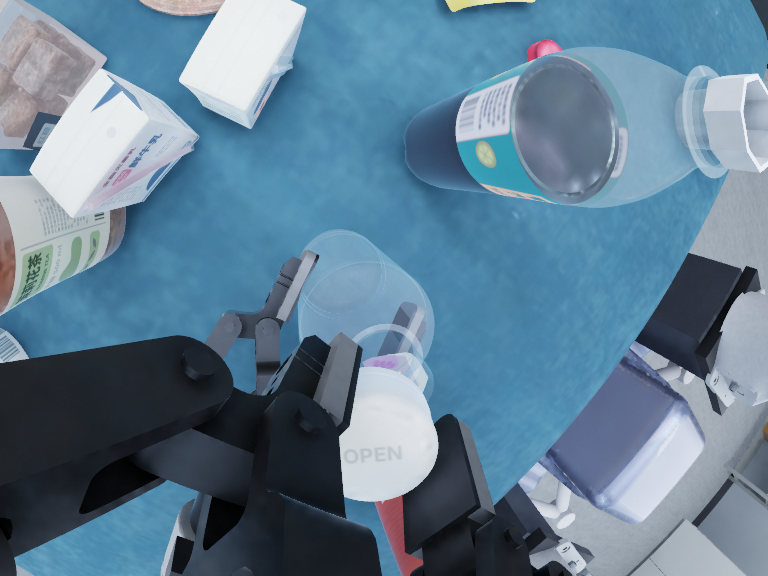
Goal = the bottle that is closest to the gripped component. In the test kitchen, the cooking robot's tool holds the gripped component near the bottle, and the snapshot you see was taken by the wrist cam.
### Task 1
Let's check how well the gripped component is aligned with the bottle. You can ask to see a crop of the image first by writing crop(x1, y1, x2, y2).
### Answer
crop(240, 250, 530, 540)
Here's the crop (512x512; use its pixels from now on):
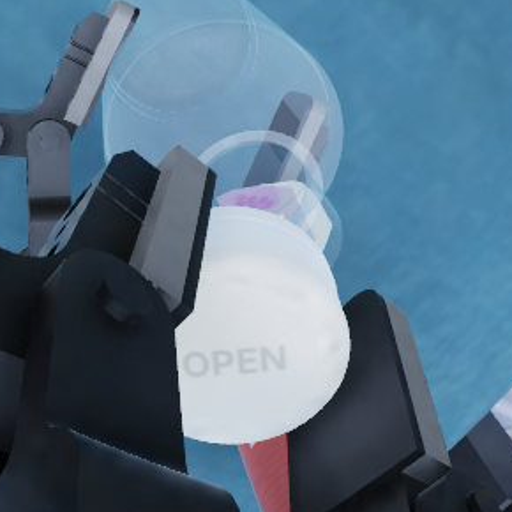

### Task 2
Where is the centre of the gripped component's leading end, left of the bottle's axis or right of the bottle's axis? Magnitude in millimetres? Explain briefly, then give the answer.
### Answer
Leading end at (229, 301), bottle at (254, 201)
Gap along the axis ≈ 35.4 mm
Pushed straight on, it lands at (197, 202)
Its miss has a component of 53.9 px left
Scale that way ≈ 4.89 px/mm
Offset = 53.9 / 4.89 = 11.0 mm
=> Left, 11.0 mm

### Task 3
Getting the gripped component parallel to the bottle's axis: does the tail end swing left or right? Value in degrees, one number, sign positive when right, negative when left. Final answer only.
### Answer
6

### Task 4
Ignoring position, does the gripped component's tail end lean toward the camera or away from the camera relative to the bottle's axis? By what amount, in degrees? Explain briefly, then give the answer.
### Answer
Leading end at (229, 301)
10 mm back along its center line: (232, 335)
If it were straight, that would be at (242, 340)
The difference has a component of 7.8 px toward the camera
At about 5.2 px/mm, that's 7.8 / 5.2 = 1.5 mm
Its tail end leans asin(1.5 / 10) = 9° that way, so its leading end points away from the camera
=> Toward, 9 degrees

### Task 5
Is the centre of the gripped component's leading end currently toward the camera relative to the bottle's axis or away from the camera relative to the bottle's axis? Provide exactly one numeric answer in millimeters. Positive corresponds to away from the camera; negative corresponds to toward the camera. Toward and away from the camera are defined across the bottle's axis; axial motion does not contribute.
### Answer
-4.8

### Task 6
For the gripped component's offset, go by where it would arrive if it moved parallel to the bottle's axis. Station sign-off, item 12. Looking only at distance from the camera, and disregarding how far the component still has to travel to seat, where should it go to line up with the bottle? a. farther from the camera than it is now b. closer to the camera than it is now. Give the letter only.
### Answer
a
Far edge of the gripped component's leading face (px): (263, 380)
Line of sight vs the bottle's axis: 30 degrees
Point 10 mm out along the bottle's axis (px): (266, 224)
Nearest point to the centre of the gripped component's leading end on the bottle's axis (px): (302, 297)
